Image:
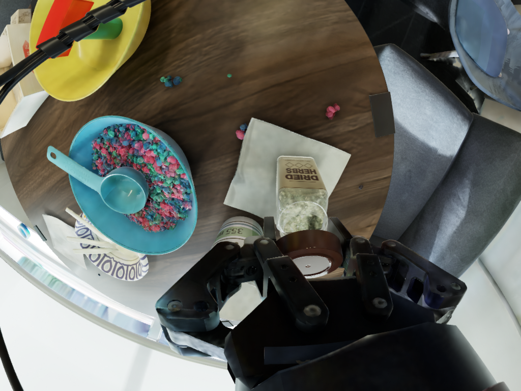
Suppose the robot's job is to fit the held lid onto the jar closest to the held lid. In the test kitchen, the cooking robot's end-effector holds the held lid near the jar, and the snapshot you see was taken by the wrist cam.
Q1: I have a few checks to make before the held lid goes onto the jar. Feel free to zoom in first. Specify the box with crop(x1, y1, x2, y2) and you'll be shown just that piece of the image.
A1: crop(230, 160, 380, 310)
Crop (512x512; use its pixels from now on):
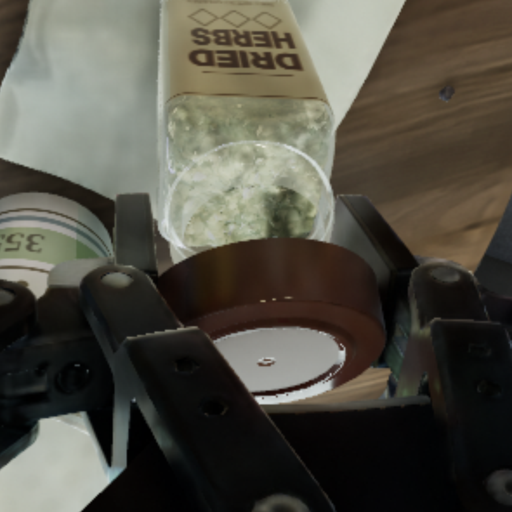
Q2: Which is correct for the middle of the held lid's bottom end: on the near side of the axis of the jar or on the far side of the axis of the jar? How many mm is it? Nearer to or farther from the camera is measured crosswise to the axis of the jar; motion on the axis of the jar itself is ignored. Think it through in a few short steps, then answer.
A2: Leading end at (260, 303), jar at (254, 241)
Gap along the axis ≈ 26.4 mm
Pushed straight on, it lands at (248, 218)
Its miss has a component of 24.3 px to the near side
Scale that way ≈ 3.5 px/mm
Offset = 24.3 / 3.5 = 6.9 mm
So: 6.9 mm to the near side
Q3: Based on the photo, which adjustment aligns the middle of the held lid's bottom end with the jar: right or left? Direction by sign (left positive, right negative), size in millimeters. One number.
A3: -0.5
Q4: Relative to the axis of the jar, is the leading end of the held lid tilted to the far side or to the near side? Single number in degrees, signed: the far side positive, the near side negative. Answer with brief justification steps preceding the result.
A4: Leading end at (260, 303)
10 mm back along its center line: (265, 349)
If it were straight, that would be at (266, 341)
The difference has a component of 9.6 px to the far side
At about 3.61 px/mm, that's 9.6 / 3.61 = 2.7 mm
Its tail end leans asin(2.7 / 10) = 16° that way, so its leading end points to the near side
So: -16
